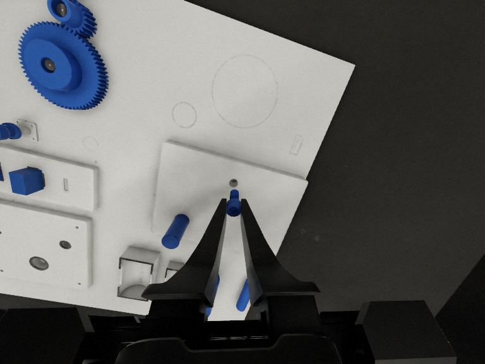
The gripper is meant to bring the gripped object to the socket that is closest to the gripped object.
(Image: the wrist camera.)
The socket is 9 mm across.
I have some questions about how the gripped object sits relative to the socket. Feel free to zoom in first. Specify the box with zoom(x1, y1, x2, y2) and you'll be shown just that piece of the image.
zoom(180, 140, 280, 240)
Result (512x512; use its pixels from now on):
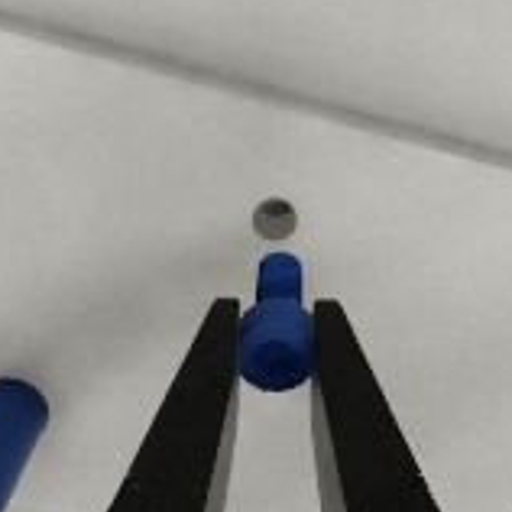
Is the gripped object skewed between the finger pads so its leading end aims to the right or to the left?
Right
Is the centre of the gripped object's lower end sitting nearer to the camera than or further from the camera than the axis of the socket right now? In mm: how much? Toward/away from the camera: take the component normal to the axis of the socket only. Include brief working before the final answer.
Leading end at (280, 269), socket at (274, 220)
Gap along the axis ≈ 18.1 mm
Pushed straight in, it lands at (281, 232)
Its miss has a component of 12.0 px further from the camera
Scale that way ≈ 4.63 px/mm
Offset = 12.0 / 4.63 = 2.6 mm
Final answer: 2.6 mm further
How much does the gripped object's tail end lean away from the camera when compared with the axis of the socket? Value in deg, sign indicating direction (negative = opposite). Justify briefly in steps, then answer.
Leading end at (280, 269)
20 mm back along its center line: (276, 328)
If it were straight, that would be at (278, 319)
The difference has a component of 9.6 px further from the camera
At about 5.51 px/mm, that's 9.6 / 5.51 = 1.7 mm
Its tail end leans asin(1.7 / 20) = 5° that way, so its leading end points nearer to the camera
Final answer: 5
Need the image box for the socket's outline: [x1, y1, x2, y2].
[252, 199, 297, 240]
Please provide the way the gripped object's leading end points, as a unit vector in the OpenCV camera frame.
[-0.01, -0.43, 0.90]
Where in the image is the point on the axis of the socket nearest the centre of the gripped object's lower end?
(272, 255)
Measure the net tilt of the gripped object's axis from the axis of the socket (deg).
5
